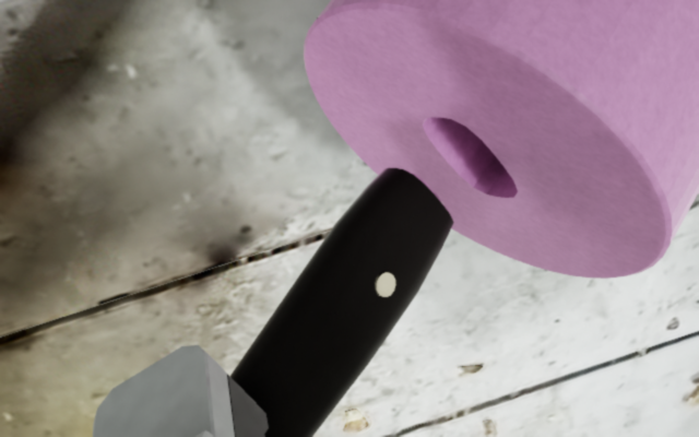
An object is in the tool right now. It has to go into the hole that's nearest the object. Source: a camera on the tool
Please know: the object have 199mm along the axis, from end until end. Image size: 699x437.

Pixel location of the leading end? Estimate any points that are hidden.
(426, 193)
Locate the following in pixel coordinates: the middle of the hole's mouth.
(470, 158)
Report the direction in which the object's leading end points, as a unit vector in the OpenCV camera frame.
[0.58, -0.73, 0.36]
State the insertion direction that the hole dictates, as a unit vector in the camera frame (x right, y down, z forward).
[0.55, -0.78, 0.29]
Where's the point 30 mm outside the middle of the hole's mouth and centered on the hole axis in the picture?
(376, 299)
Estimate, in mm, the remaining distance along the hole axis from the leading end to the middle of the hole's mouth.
9 mm
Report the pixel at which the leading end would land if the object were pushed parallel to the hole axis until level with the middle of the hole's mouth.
(453, 153)
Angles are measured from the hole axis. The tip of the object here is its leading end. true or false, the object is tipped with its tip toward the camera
false
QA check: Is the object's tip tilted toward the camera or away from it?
The tip is tilted 5° away from the camera.
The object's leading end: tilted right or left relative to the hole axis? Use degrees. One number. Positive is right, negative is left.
3
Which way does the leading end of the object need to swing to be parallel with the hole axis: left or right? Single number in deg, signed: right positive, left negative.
-3
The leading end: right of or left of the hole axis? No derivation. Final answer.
left
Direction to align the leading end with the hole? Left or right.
right
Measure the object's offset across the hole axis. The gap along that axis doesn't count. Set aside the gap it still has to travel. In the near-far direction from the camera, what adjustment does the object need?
Move it nearer the camera.
